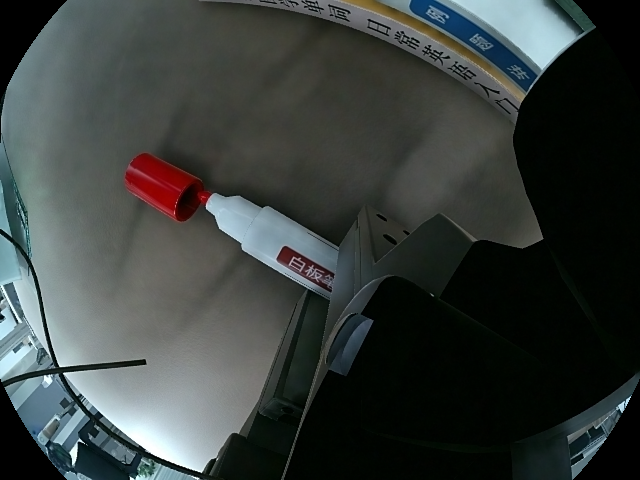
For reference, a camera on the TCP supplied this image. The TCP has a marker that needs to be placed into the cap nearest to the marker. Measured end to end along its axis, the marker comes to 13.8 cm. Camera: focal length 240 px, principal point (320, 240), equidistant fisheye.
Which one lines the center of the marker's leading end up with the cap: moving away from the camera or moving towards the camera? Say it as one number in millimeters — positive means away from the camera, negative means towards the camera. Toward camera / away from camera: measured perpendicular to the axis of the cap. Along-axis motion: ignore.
-0.1
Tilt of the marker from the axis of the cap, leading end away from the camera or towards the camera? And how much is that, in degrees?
Towards, 1 deg
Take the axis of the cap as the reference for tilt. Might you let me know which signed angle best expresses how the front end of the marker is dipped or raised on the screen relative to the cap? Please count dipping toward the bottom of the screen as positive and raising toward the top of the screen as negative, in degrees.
-4°
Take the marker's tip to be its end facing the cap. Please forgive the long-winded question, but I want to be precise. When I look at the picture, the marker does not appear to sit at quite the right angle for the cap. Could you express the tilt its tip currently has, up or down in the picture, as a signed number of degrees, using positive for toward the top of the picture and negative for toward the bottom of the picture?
+4°
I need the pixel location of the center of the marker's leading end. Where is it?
(198, 193)
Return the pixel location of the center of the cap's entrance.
(190, 201)
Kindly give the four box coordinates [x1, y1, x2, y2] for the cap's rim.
[177, 183, 202, 218]
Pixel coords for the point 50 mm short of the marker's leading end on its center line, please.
(323, 267)
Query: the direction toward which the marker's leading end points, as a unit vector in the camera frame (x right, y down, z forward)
[-0.86, -0.50, -0.05]
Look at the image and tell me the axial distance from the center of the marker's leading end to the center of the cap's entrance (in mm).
1.7 mm
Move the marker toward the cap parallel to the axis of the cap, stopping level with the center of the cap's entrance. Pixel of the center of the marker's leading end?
(195, 191)
